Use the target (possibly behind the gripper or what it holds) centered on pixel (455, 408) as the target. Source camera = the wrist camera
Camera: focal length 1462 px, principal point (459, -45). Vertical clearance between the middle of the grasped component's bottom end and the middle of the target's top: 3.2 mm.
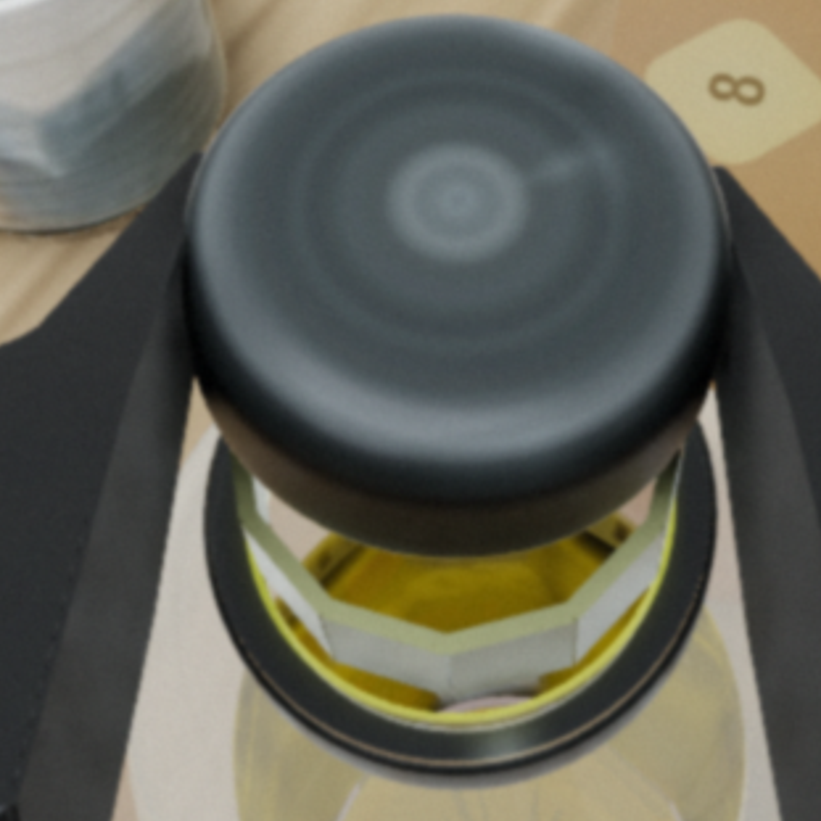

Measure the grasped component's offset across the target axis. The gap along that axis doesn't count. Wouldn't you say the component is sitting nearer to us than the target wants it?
No

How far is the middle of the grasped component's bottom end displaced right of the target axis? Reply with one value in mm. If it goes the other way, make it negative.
1

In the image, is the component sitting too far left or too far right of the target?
Right
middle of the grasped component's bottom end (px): (454, 298)
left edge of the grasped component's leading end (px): (188, 316)
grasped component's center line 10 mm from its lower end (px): (457, 227)
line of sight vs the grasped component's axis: 30.4 deg
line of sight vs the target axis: 25.2 deg
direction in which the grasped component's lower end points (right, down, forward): [-0.02, 0.69, 0.72]
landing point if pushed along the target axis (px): (456, 318)
